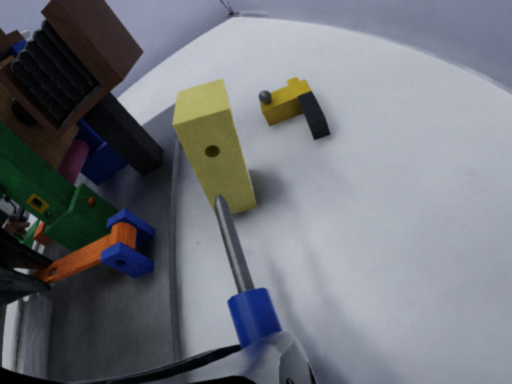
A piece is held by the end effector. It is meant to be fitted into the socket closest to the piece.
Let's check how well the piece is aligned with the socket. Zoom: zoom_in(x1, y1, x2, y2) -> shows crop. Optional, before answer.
zoom_in(130, 120, 310, 300)
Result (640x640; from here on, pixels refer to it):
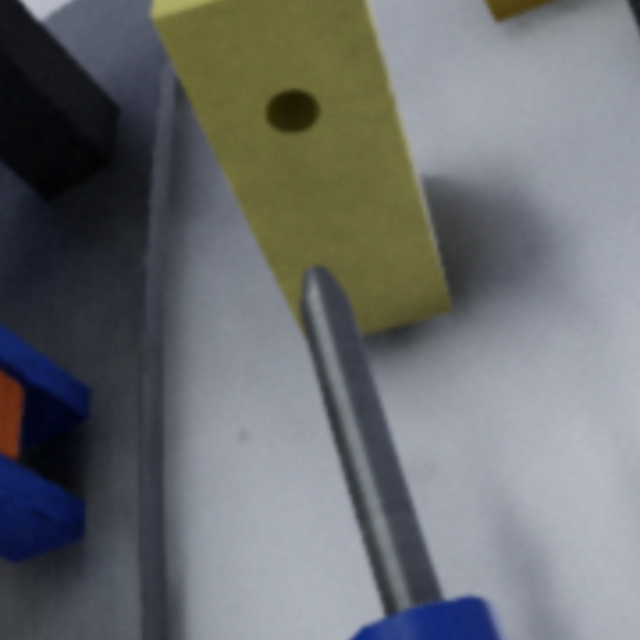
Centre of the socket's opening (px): (292, 112)
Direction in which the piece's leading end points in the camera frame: [-0.30, -0.78, 0.55]
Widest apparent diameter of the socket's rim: 54 px
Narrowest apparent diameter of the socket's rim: 43 px
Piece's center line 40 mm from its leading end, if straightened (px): (357, 587)
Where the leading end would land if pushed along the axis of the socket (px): (301, 146)

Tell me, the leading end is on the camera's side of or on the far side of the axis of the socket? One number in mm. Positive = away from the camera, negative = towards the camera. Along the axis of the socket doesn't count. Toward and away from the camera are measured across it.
6.0
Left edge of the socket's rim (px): (265, 114)
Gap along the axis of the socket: 23.3 mm

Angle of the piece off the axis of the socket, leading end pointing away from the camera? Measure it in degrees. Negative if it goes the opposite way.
-6.7
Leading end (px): (315, 271)
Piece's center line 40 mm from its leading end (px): (410, 592)

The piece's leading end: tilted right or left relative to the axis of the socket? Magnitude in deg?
Left, 7.2 degrees

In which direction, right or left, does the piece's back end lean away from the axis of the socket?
Right
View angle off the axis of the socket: 37.3 degrees
